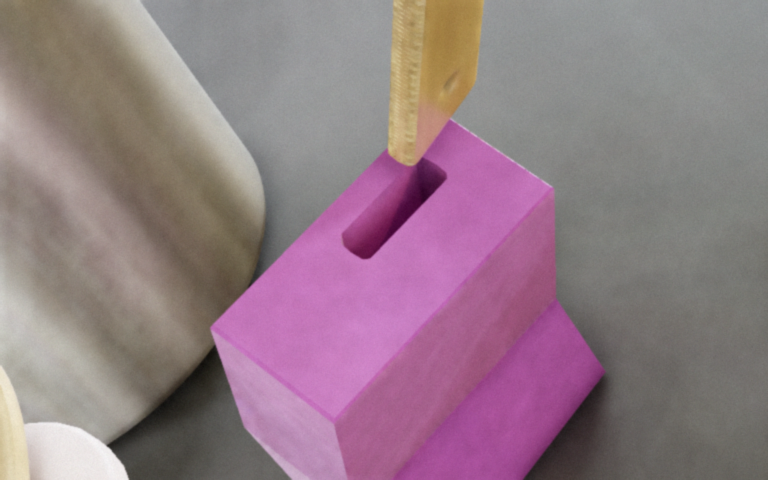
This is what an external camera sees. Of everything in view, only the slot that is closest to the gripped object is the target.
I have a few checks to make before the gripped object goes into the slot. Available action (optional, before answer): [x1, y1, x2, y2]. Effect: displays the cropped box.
[270, 0, 650, 380]
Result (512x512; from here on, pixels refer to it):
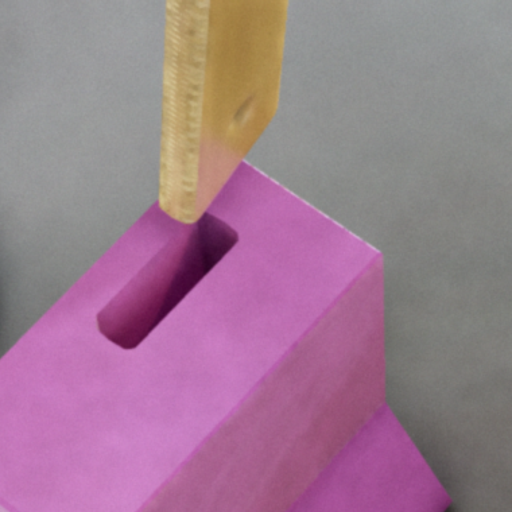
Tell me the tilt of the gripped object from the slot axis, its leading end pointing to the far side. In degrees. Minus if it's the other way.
12
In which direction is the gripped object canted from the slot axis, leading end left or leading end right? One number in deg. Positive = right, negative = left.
-4
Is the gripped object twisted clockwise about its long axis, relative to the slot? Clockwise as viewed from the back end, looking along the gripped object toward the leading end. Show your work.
Across its leading end, its midline runs from [200, 150] to [235, 172]
Matched to the slot, that would run from [202, 148] to [234, 174]
So it's rolled about 7° counterclockwise
=> No
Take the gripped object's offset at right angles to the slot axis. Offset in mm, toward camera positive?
-15.4 mm
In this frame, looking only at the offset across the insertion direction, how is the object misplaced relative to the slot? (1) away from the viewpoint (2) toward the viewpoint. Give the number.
1
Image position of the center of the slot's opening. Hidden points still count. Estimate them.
[166, 279]
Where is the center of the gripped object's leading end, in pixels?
[218, 161]
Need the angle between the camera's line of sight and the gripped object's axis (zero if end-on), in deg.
23 degrees
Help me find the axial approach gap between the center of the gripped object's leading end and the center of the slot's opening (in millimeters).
5.6 mm
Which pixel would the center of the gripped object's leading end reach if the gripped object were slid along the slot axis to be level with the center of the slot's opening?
[220, 182]
